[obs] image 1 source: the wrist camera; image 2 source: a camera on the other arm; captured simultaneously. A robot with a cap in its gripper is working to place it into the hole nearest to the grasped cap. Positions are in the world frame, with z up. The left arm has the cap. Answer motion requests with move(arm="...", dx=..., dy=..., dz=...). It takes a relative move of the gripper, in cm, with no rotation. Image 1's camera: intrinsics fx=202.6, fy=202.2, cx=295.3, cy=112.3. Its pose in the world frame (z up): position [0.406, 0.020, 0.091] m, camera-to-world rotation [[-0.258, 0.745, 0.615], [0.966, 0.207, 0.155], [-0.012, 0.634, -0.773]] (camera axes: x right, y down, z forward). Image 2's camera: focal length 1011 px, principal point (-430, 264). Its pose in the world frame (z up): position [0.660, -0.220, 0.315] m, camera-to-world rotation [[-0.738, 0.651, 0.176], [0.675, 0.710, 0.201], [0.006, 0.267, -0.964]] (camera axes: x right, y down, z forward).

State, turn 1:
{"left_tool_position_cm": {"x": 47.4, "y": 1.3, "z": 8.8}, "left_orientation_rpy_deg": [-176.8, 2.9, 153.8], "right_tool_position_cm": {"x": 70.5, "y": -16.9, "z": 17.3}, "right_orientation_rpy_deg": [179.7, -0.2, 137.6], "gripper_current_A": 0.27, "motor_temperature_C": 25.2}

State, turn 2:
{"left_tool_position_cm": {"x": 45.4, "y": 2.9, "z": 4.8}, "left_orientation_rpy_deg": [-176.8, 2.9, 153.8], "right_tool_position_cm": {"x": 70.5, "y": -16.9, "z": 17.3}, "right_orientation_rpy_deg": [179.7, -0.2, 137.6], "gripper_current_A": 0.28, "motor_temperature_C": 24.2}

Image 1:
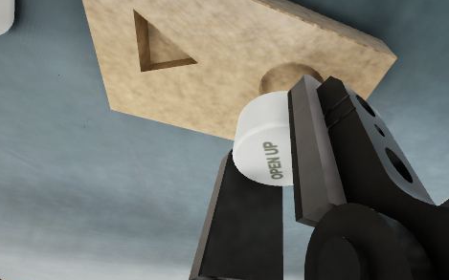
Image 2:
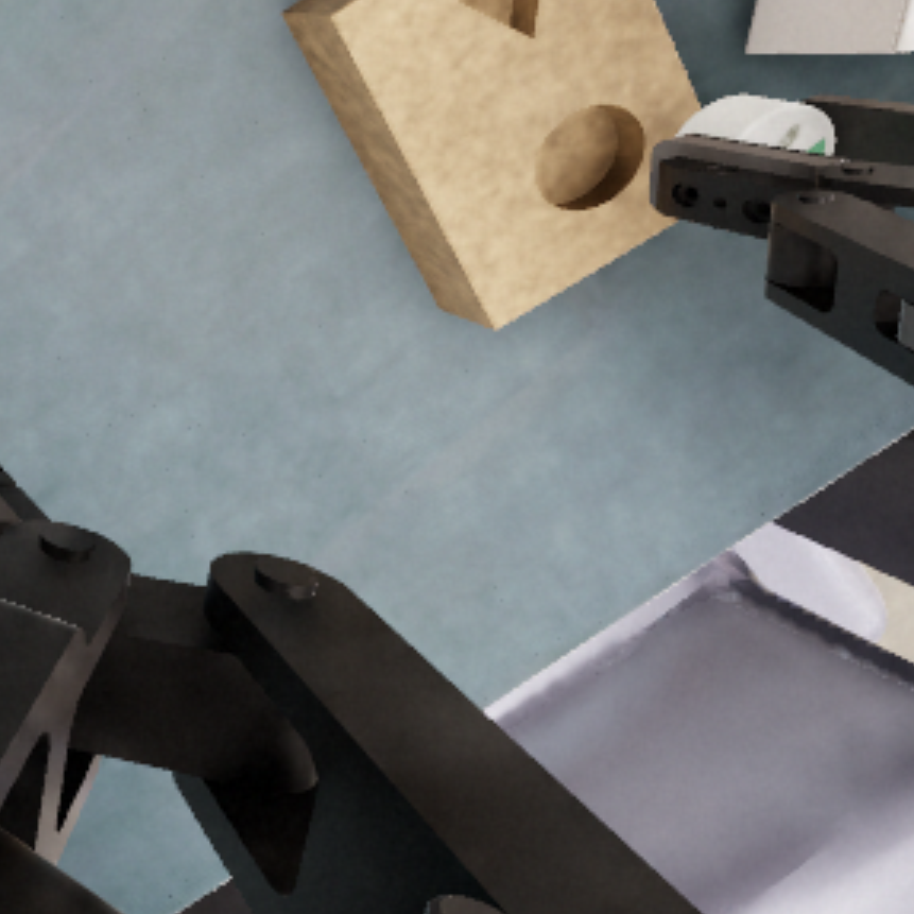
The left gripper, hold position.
move(arm="left", dx=0.0, dy=0.0, dz=0.0)
